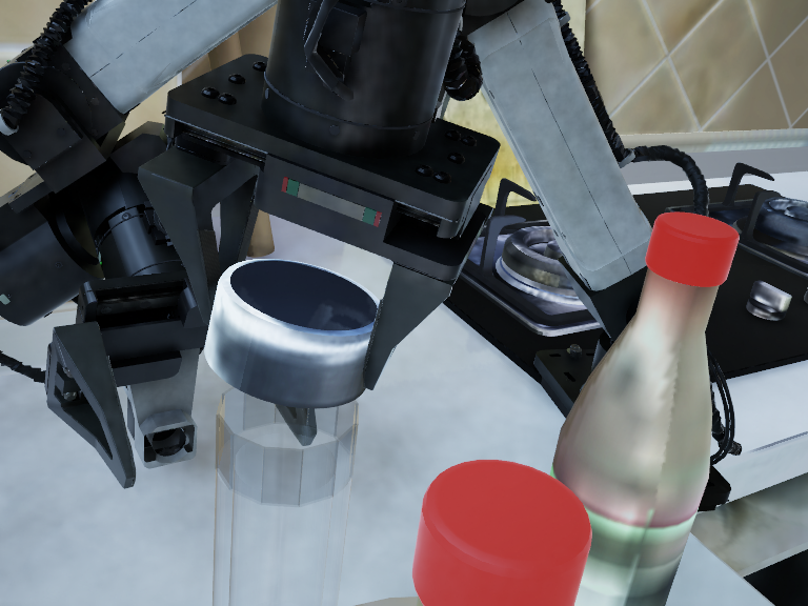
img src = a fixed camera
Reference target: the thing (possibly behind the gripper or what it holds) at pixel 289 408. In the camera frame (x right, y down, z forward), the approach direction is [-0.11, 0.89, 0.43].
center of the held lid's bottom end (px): (287, 361)
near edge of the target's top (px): (286, 451)
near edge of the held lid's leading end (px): (285, 406)
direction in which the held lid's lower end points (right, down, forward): [-0.27, 0.88, 0.38]
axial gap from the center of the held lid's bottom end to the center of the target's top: 24.9 mm
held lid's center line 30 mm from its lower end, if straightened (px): (292, 294)
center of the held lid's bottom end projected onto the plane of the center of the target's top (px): (284, 413)
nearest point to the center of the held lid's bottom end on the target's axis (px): (292, 357)
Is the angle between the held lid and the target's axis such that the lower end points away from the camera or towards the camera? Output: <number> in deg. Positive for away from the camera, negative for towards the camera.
-1
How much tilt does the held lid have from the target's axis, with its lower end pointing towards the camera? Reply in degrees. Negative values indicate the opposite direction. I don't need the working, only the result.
1
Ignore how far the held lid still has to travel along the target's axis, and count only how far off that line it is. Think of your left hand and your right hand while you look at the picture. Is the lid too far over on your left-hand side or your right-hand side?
It's too far over on the left-hand side.
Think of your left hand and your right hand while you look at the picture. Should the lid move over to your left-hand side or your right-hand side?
It should move over to the right-hand side.
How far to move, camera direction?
4.0 mm away from the camera.
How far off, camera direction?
4.0 mm too close to the camera.
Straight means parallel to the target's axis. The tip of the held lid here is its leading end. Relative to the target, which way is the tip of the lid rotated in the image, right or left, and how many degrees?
Left, 9 degrees
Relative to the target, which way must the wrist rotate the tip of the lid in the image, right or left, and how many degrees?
Right, 9 degrees
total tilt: 10°
